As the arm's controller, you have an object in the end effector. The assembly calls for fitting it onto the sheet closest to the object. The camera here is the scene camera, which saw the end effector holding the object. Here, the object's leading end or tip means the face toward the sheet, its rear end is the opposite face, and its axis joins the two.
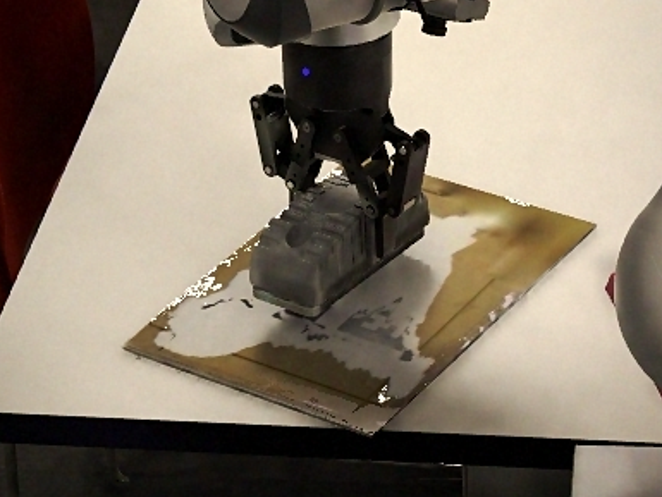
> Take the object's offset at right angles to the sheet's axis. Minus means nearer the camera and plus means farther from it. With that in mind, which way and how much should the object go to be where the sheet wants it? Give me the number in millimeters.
+4 mm
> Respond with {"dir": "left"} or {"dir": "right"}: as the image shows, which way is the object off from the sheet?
{"dir": "left"}
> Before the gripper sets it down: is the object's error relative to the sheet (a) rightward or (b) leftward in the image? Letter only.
b
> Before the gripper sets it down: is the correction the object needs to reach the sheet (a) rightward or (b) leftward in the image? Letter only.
a
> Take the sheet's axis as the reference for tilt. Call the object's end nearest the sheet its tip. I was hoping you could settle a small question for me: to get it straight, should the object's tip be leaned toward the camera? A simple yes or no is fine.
No
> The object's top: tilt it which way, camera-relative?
Toward the camera.
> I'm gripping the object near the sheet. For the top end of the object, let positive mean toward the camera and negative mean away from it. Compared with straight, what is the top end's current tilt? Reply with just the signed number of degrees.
-3
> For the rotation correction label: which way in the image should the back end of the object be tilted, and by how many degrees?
Left, 2°
